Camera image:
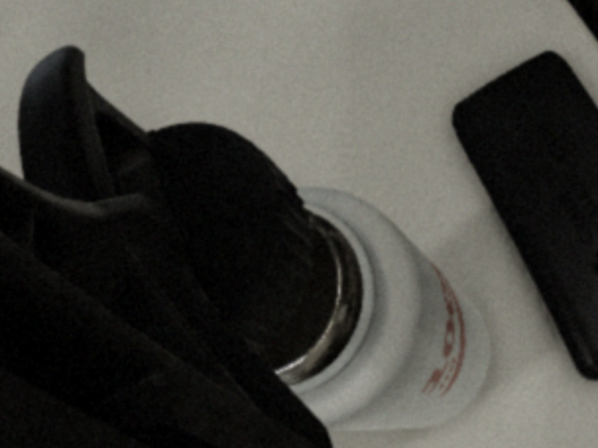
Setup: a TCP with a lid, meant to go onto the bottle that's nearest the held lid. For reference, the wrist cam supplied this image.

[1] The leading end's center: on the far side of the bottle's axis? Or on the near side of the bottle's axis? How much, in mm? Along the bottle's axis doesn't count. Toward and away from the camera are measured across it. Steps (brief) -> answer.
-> Leading end at [202, 261], bottle at [255, 287]
Gap along the axis ≈ 28.6 mm
Pushed straight on, it lands at [246, 280]
Its miss has a component of 10.9 px to the far side
Scale that way ≈ 2.76 px/mm
Offset = 10.9 / 2.76 = 3.9 mm
Answer: far side, 3.9 mm

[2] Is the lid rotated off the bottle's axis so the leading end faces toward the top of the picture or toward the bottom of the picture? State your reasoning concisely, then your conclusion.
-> Leading end at [202, 261]
50 mm back along its center line: [94, 197]
If it were straight, that would be at [95, 213]
The difference has a component of 13.7 px toward the top of the picture
At about 4.3 px/mm, that's 13.7 / 4.3 = 3.2 mm
Its back end leans asin(3.2 / 50) = 4° that way, so its leading end points toward the bottom of the picture
Answer: down

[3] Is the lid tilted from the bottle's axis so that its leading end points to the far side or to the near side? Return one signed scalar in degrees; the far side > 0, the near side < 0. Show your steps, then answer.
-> If it were straight, the lid would be seen about 33° from end-on
It's seen about 36° from end-on
Its back end leans 36 - 33 = 3° to the far side, so its leading end points to the near side
Answer: -3

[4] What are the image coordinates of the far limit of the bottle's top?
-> [184, 257]

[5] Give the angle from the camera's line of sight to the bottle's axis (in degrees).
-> 28 degrees

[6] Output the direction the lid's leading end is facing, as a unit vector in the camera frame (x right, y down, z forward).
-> [0.52, 0.43, 0.74]
